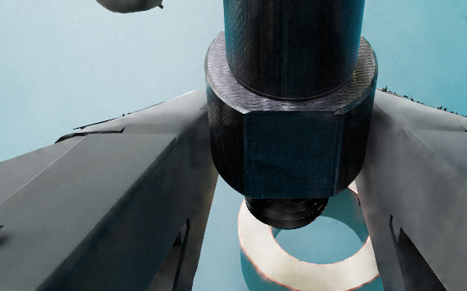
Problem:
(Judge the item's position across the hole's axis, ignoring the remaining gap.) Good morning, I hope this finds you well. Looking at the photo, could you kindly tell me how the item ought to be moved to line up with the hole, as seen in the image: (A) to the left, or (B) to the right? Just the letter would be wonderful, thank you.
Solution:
B
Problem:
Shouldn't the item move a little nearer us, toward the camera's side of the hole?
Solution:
No
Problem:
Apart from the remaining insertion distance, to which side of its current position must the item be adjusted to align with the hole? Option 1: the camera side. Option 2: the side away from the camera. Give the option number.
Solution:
2
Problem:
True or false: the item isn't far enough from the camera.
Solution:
True
